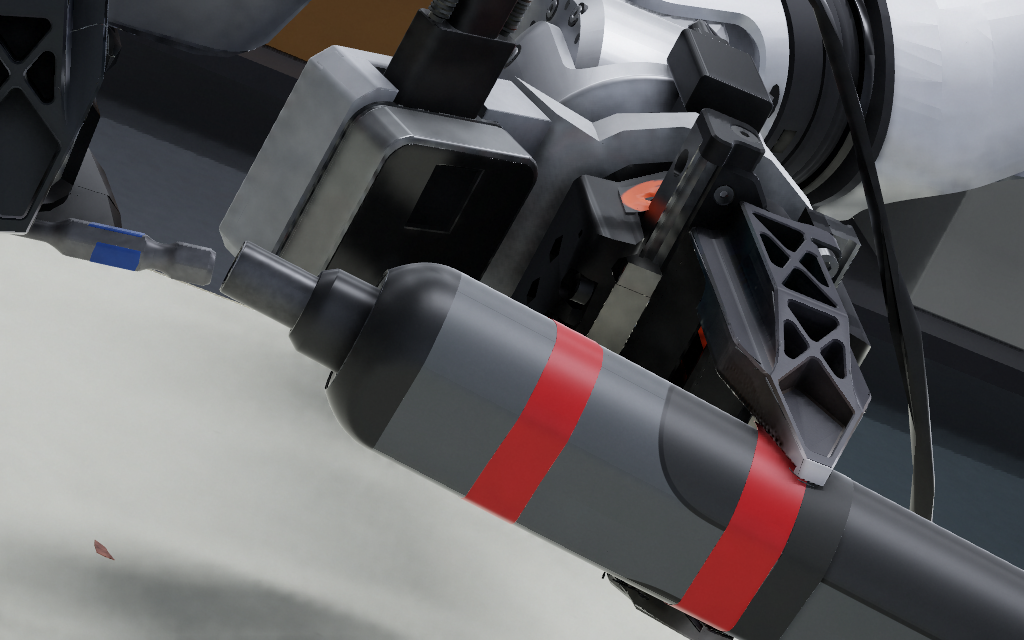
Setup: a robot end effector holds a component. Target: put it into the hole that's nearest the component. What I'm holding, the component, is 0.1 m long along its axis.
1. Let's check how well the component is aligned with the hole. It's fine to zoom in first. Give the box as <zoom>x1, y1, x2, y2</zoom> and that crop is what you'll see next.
<zoom>50, 140, 260, 350</zoom>
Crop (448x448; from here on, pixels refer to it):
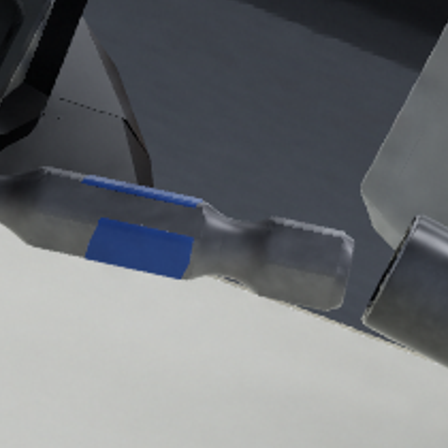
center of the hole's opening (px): (389, 267)
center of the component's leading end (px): (348, 274)
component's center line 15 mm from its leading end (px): (167, 234)
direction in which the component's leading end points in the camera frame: [0.97, 0.21, 0.10]
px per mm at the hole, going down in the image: 12.2
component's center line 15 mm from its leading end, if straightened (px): (183, 188)
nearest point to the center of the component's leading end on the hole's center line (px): (357, 251)
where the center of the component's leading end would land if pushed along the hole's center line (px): (380, 290)
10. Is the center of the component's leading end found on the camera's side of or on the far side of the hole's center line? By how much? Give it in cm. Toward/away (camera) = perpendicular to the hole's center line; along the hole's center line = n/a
Hard to tell from this view: somewhere between 2.0 cm to the camera's side and 0.3 cm to the far side. A closer look or another angle would help.
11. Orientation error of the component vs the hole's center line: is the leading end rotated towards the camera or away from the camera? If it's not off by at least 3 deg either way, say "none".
none
